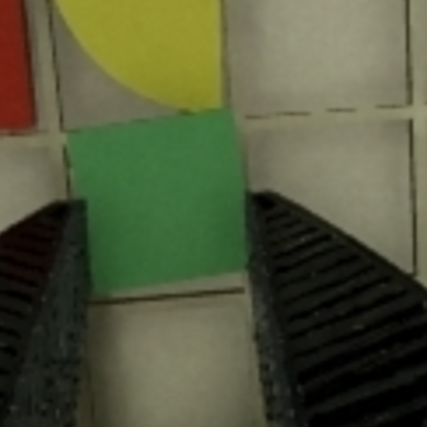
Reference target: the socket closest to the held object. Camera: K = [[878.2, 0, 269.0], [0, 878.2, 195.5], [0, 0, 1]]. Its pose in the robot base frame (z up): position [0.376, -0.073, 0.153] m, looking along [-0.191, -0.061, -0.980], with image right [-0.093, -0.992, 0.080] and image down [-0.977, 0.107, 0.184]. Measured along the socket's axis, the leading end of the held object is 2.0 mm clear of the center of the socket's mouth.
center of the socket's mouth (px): (155, 220)
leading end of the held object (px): (164, 197)
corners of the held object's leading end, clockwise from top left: (70, 130), (232, 105), (255, 262), (99, 286)
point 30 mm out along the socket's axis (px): (145, 268)
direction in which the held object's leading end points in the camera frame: [-0.06, -0.16, 0.99]
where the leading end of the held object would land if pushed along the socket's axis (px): (165, 195)

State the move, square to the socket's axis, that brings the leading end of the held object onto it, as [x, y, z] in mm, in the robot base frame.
[-4.2, 2.0, 0.0]

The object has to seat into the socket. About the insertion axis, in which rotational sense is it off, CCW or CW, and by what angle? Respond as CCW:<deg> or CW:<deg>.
CCW:5

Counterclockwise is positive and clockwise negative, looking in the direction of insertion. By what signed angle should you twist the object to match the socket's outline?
-5°

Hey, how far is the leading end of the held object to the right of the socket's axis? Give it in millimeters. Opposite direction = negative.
1.6

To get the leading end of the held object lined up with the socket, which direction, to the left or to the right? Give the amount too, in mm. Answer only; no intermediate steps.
1.6 mm left

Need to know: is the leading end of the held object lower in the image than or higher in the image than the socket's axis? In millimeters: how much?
4.3 mm higher

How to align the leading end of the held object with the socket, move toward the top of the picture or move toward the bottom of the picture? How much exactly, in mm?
4.3 mm down

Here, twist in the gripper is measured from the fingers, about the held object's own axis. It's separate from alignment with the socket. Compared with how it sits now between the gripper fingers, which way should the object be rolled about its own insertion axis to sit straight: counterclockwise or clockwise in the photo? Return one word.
clockwise

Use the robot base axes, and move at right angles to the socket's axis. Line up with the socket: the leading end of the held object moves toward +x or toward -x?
-x

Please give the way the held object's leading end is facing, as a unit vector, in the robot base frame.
[-0.03, -0.02, -1.00]

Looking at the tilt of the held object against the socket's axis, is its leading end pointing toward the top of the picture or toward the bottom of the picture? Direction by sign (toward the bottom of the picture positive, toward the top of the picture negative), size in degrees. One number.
1

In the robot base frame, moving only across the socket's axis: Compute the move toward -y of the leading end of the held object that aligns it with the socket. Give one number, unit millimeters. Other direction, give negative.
-2.0
